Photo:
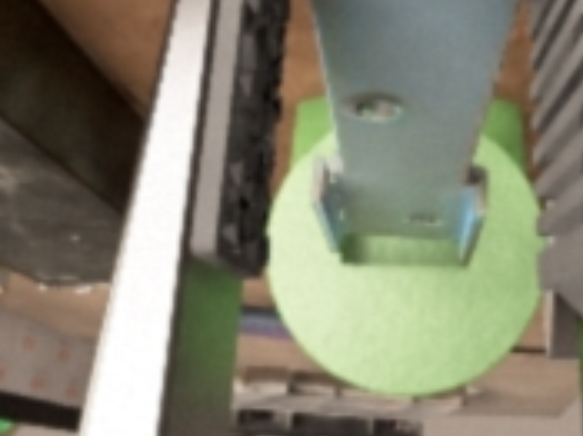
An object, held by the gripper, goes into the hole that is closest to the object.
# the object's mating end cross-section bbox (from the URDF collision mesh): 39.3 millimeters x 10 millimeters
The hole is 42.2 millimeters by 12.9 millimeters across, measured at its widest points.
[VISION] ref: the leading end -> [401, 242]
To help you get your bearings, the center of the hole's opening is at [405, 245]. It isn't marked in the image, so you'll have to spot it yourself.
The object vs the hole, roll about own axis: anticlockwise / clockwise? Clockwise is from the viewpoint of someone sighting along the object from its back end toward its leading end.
Clockwise

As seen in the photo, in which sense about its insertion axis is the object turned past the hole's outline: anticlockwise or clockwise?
clockwise

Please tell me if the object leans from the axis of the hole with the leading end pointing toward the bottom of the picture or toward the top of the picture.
Down

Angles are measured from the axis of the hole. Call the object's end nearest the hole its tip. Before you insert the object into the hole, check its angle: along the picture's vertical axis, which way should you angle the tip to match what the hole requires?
Up
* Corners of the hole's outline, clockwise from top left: [341, 224], [469, 226], [470, 267], [340, 264]
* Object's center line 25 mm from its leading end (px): [401, 219]
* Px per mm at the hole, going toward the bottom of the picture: 3.1

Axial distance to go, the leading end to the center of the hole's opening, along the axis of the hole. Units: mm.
Can't tell exactly when looking along the axis: probably 27 to 52 mm. A side view would settle it.
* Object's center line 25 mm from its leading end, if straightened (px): [399, 238]
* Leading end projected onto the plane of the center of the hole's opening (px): [403, 245]
